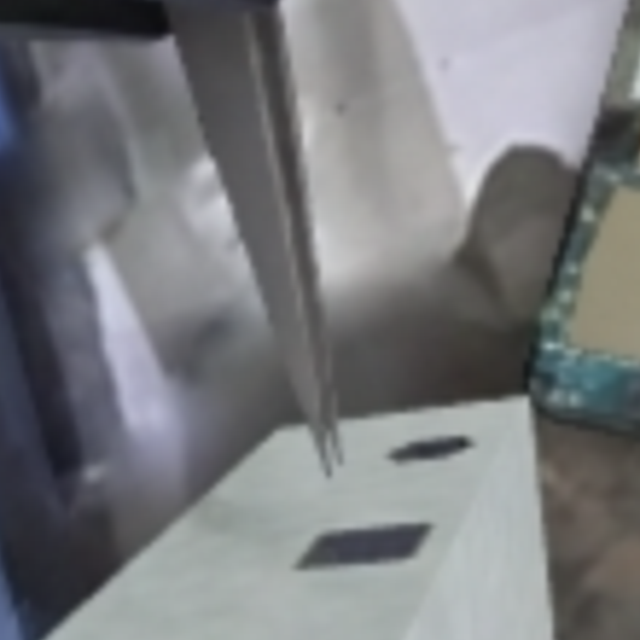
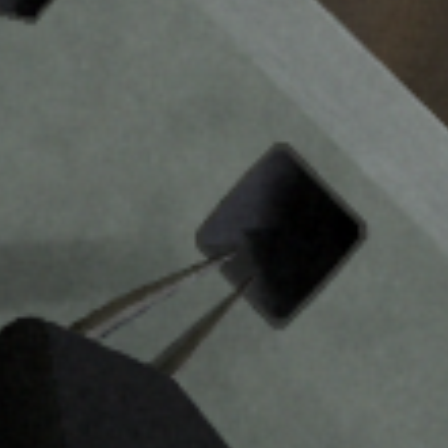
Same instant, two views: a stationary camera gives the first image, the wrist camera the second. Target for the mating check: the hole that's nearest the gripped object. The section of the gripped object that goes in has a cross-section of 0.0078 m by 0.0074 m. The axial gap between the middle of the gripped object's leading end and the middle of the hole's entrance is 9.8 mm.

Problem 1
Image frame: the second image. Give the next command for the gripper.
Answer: Tilt the gripped object's rear end 9 deg toward the top of the picture and 6 deg to the far side, pivoting on its leading end. Turn it 13 deg counterclockwise, as seen from its rear end. Shift the gripped object 2.4 mm toward the top of the picture. Then push it straight in.
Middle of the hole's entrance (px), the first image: (364, 545)
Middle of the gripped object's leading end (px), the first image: (335, 471)
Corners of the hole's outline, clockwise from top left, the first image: (324, 533), (430, 522), (409, 559), (297, 568)
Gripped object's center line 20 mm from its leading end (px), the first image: (294, 303)
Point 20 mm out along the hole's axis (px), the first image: (338, 378)
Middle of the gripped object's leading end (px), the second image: (245, 263)
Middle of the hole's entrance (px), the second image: (279, 235)
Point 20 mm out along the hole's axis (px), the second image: (201, 241)
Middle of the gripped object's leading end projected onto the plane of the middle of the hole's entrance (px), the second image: (281, 258)
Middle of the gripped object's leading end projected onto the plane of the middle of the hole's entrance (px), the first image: (348, 551)
